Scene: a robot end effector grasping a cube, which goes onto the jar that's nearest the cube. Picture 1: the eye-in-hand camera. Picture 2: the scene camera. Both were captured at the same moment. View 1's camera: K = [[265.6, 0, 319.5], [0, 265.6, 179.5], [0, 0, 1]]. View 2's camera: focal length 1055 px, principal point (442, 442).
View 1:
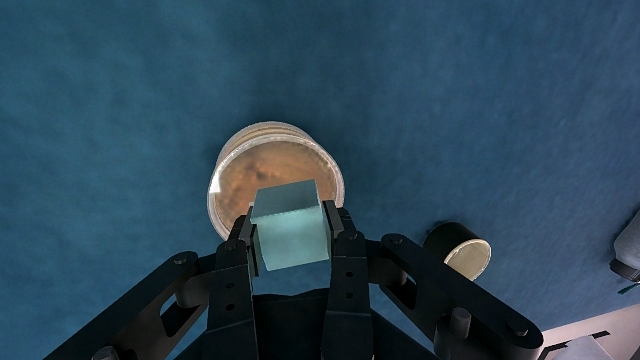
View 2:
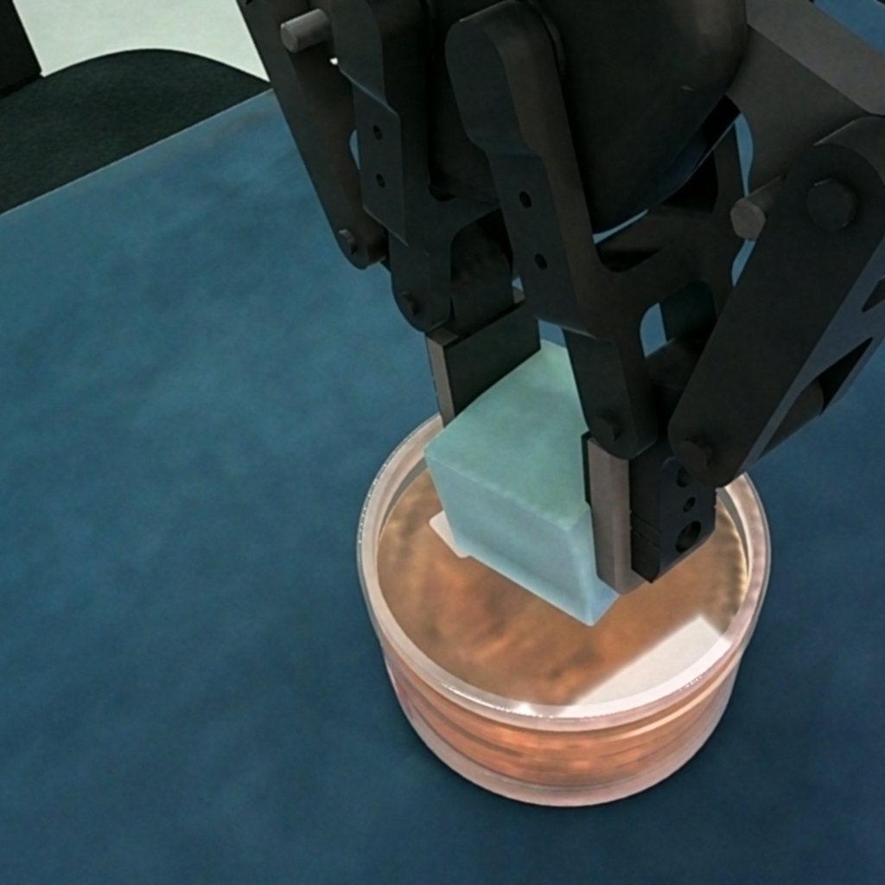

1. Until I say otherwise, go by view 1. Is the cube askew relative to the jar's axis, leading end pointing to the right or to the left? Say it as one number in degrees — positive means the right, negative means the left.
10
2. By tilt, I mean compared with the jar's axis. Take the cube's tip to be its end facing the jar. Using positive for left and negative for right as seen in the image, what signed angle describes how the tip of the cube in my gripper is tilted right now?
-10°
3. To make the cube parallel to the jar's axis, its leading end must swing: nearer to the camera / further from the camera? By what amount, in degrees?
1° further
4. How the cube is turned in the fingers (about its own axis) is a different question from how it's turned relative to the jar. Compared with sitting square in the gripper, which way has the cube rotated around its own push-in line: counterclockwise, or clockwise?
It has rotated counterclockwise, by 8 degrees.
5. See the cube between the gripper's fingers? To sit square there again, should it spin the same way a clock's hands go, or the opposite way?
It should spin the same way as a clock's hands, by 8°.
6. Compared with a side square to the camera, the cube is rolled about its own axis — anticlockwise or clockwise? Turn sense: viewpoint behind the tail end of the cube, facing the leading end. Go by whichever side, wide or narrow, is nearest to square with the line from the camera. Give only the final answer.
Anticlockwise
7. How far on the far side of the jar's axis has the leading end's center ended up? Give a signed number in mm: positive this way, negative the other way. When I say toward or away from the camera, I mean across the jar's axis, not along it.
2.0
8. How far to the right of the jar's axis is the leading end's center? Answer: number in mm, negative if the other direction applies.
5.7
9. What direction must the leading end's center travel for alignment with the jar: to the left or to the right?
Left
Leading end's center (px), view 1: (292, 208)
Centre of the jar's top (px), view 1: (280, 202)
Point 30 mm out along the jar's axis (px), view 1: (287, 228)
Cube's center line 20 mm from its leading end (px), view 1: (292, 227)
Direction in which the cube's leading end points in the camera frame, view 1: [-0.10, -0.45, 0.89]
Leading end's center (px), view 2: (575, 526)
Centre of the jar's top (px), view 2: (559, 527)
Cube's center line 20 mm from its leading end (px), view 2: (561, 462)
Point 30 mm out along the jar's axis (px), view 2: (559, 440)
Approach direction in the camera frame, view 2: [0.09, 0.62, 0.78]
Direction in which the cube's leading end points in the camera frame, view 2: [0.23, 0.68, 0.70]
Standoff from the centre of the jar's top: 7.9 mm
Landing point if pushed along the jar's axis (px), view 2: (575, 547)
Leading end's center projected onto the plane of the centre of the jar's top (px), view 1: (289, 202)
